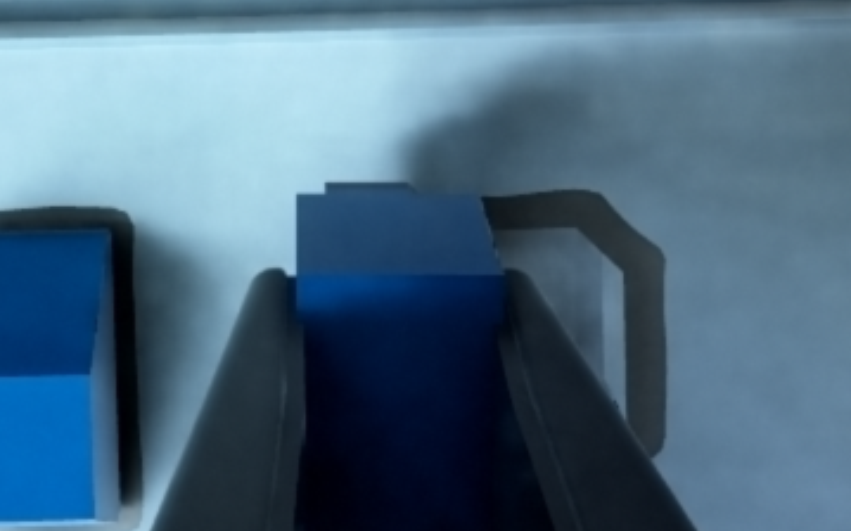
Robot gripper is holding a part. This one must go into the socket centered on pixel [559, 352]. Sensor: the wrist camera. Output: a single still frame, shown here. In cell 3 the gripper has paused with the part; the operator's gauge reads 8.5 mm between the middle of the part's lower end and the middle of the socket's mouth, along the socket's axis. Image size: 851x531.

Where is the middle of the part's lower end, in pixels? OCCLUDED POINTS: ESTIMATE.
[380, 298]

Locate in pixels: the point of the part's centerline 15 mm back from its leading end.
[389, 377]

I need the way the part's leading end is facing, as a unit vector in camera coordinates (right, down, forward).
[0.01, -0.13, 0.99]

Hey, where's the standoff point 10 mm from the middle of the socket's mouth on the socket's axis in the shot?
[578, 394]

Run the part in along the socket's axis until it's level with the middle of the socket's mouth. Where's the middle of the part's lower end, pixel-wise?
[374, 267]

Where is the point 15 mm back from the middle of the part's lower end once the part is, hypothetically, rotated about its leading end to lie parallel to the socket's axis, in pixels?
[392, 361]

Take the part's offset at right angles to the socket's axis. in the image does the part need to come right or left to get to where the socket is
right

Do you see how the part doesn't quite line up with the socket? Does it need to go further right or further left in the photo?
It needs to go further right.

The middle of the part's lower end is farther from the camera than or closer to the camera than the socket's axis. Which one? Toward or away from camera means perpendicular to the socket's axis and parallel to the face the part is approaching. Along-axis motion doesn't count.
closer

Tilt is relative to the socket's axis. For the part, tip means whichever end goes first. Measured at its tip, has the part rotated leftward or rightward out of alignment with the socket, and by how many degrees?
Rightward, 2°

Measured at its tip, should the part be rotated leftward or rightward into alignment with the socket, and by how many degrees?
Leftward, 2°

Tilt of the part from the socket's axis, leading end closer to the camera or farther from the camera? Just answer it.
closer
